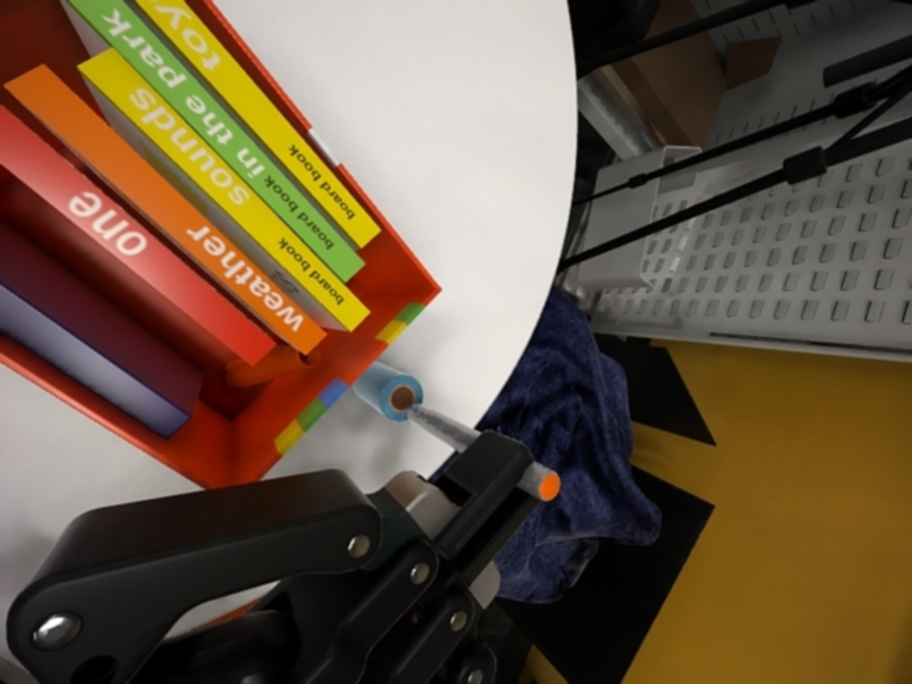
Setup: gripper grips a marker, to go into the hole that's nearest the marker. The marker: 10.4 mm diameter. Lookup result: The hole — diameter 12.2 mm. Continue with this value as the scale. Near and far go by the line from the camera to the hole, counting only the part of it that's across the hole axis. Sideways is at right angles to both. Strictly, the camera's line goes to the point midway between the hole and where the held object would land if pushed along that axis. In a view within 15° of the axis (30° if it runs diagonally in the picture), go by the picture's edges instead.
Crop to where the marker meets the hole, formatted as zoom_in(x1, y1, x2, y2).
zoom_in(360, 340, 480, 460)
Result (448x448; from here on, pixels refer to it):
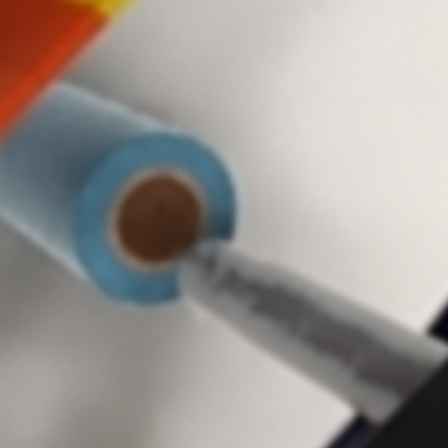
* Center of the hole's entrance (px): (158, 220)
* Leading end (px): (178, 255)
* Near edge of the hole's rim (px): (124, 199)
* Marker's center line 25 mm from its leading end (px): (262, 302)
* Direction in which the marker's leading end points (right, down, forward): [-0.51, -0.08, 0.86]
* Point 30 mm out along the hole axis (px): (255, 275)
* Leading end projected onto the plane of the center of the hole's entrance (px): (162, 245)
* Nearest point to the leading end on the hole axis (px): (175, 229)

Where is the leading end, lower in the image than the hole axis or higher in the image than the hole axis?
Lower

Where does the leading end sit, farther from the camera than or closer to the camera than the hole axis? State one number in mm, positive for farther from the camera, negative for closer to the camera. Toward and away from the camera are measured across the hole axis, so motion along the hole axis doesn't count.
+2.5

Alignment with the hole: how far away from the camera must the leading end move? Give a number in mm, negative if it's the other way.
-2.5
